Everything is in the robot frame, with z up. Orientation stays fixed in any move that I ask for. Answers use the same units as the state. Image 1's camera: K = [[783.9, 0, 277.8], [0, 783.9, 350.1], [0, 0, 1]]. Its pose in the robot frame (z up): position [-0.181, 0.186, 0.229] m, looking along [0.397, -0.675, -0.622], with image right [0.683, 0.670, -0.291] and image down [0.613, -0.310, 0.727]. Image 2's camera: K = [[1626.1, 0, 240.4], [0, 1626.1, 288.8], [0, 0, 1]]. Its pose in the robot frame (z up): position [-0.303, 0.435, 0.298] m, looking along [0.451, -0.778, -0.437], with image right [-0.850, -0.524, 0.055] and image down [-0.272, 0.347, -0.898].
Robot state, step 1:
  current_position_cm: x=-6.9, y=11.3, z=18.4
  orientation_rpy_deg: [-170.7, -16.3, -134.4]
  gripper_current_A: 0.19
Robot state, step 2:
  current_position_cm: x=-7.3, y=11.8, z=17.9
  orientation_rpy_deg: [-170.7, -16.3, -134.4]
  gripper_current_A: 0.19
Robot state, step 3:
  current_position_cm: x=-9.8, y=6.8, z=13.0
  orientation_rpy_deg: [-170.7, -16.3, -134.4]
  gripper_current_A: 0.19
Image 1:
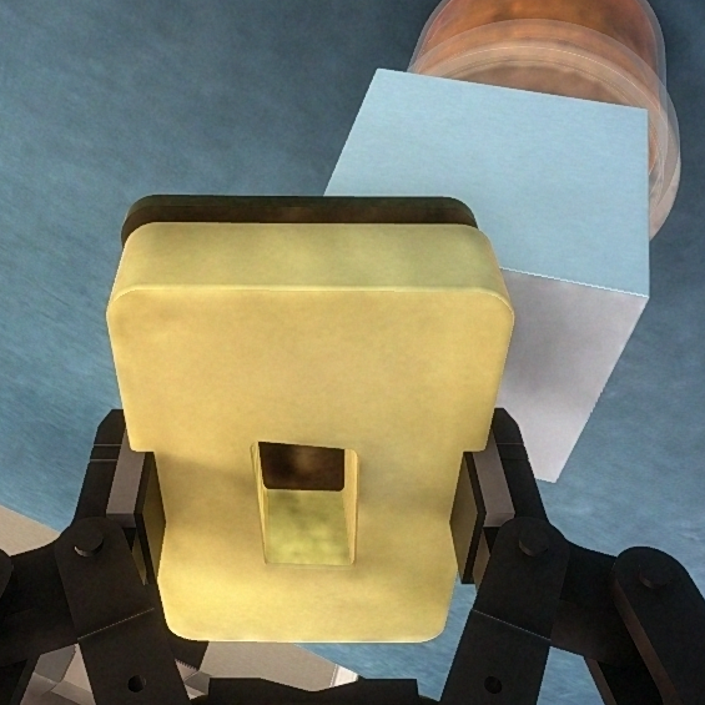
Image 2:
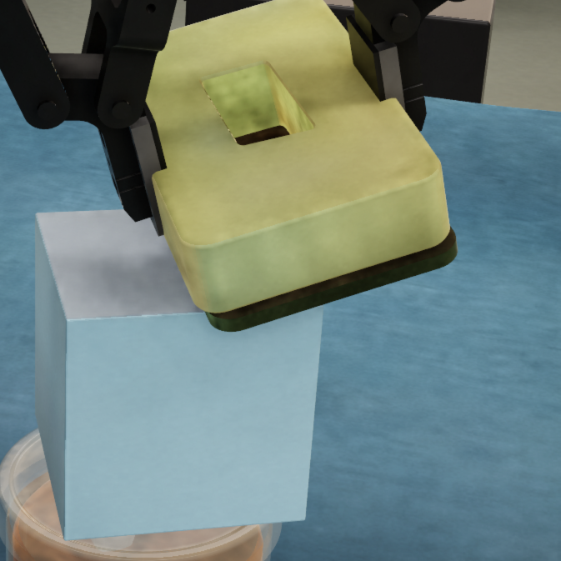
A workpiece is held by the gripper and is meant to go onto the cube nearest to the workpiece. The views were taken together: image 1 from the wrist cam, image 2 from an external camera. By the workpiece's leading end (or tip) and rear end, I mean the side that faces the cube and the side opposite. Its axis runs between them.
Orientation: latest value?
[-170.7, -16.3, -134.4]
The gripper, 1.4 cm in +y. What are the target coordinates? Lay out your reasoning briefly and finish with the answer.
Now at x=-9.8, y=6.8, z=13.0
Move by x=0.0, y=1.4, z=0.0
x: -9.8 + 0.0 = -9.8
y: 6.8 + 1.4 = 8.2
z: 13.0 + 0.0 = 13.0
Answer: x=-9.8, y=8.2, z=13.0
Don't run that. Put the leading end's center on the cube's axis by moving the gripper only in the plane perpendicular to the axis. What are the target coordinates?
x=-7.7, y=9.1, z=13.0
